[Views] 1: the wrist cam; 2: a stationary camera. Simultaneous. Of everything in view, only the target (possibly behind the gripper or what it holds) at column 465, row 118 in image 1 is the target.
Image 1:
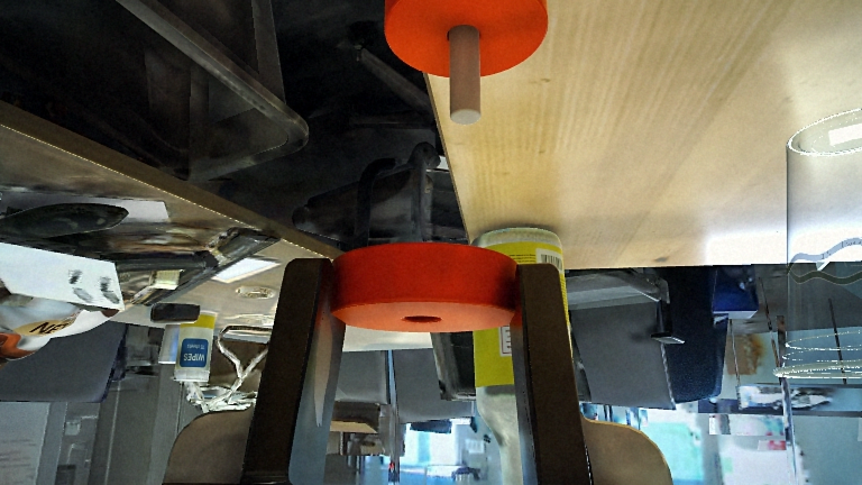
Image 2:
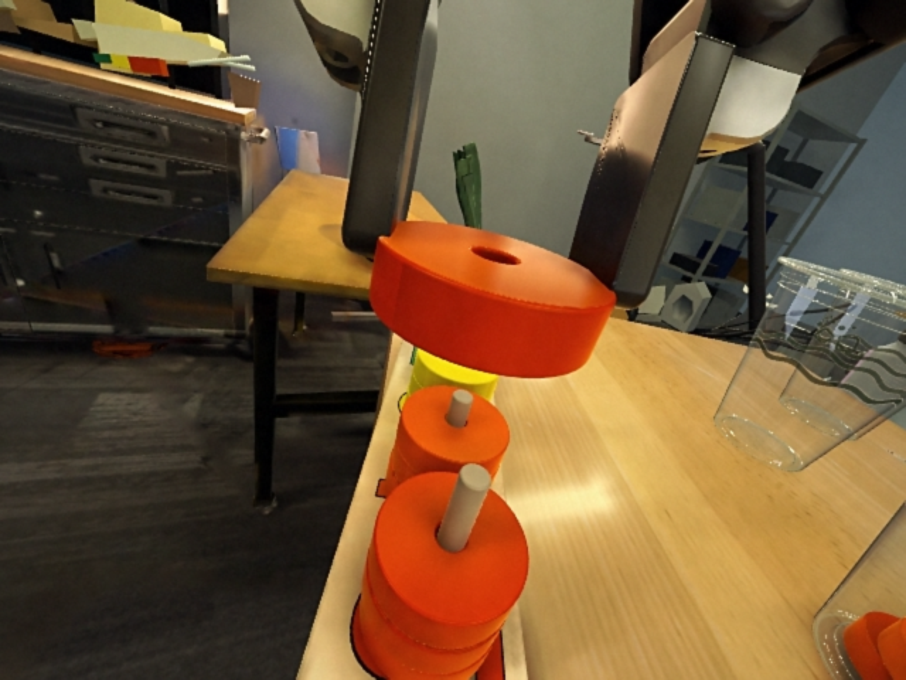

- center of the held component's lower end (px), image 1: [424, 268]
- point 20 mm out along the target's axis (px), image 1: [467, 204]
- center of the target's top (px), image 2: [476, 475]

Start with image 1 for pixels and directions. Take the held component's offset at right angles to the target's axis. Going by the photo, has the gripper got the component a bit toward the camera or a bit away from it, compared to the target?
A bit toward the camera, 2 mm.
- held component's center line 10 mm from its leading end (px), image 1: [424, 318]
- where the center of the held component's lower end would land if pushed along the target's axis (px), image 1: [425, 113]
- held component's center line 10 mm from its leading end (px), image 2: [497, 257]
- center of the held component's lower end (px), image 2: [480, 314]
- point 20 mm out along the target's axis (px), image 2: [505, 399]

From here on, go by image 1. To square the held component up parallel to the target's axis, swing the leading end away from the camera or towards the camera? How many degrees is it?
0°

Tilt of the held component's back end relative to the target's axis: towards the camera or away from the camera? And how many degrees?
0°
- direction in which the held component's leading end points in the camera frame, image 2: [-0.23, 0.86, 0.46]
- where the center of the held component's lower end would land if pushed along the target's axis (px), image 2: [436, 458]
